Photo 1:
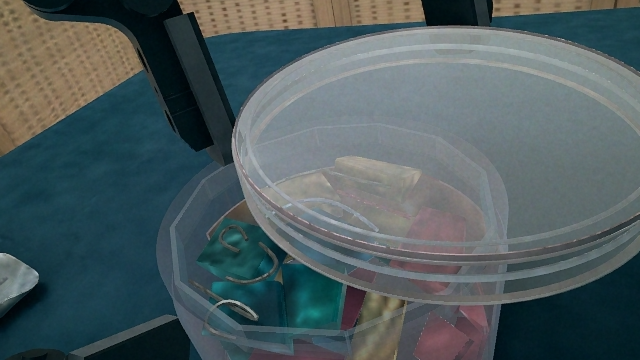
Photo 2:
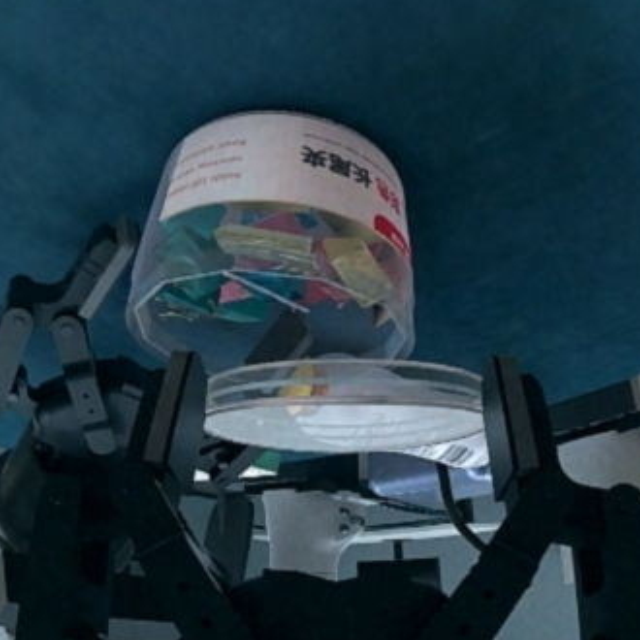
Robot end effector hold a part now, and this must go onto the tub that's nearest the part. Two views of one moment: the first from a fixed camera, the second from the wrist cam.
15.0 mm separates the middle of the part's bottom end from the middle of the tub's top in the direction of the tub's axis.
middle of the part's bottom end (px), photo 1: [432, 142]
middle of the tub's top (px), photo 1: [325, 199]
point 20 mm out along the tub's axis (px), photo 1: [314, 138]
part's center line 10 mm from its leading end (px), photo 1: [434, 108]
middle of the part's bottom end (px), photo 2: [345, 400]
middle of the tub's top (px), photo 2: [269, 340]
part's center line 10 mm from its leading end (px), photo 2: [345, 428]
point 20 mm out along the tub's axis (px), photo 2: [265, 397]
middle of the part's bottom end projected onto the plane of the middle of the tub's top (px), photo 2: [345, 360]
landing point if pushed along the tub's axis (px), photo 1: [433, 189]

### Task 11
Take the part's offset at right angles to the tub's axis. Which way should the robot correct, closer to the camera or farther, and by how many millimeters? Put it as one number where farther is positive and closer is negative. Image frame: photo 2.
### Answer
-14.9 mm

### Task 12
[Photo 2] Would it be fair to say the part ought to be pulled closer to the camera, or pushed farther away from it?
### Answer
pulled

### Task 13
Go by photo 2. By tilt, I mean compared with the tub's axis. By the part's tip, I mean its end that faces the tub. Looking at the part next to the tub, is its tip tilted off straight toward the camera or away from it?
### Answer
Its tip is tilted off toward the camera.

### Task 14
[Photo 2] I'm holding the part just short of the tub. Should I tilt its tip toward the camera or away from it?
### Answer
Away from the camera.

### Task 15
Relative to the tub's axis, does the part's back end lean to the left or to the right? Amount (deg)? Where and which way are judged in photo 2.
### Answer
right, 1 degree

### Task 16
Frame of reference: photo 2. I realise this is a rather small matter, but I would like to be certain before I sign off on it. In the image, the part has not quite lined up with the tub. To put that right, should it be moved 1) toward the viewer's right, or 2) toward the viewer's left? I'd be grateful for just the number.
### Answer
2

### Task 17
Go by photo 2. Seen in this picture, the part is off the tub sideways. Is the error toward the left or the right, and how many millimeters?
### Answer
Toward the right, 26.4 mm
